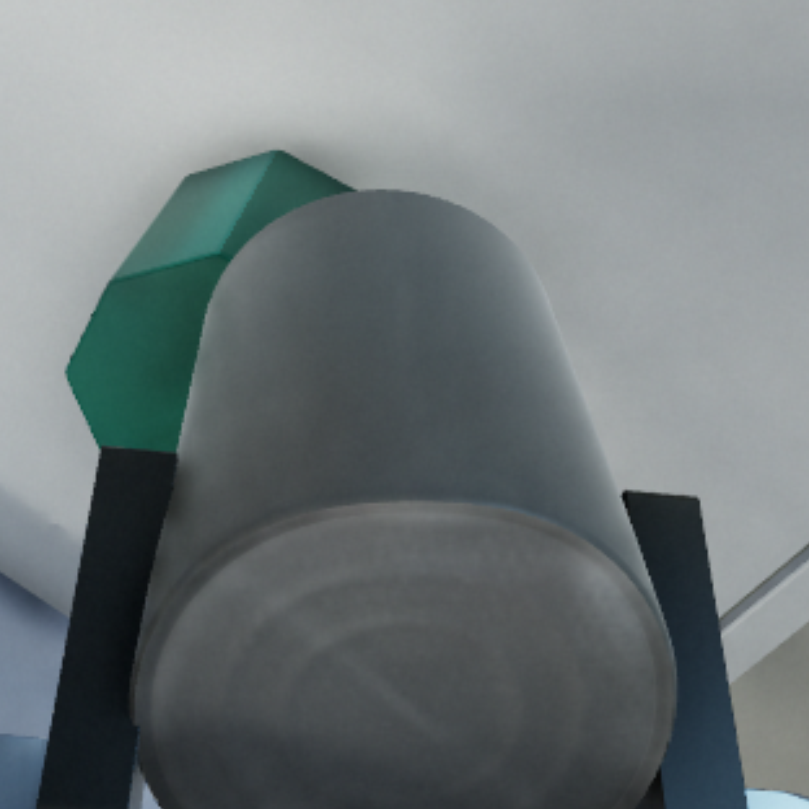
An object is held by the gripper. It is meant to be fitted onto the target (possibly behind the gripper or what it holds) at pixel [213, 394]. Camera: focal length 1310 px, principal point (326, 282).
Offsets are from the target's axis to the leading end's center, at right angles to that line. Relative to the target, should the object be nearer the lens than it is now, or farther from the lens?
Farther
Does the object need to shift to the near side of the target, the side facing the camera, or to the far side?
far
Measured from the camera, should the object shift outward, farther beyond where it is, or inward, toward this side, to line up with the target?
Outward
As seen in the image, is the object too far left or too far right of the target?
Too far right
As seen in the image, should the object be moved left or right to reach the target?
Left
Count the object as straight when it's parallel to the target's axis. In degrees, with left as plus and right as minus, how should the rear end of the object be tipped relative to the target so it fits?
+8°
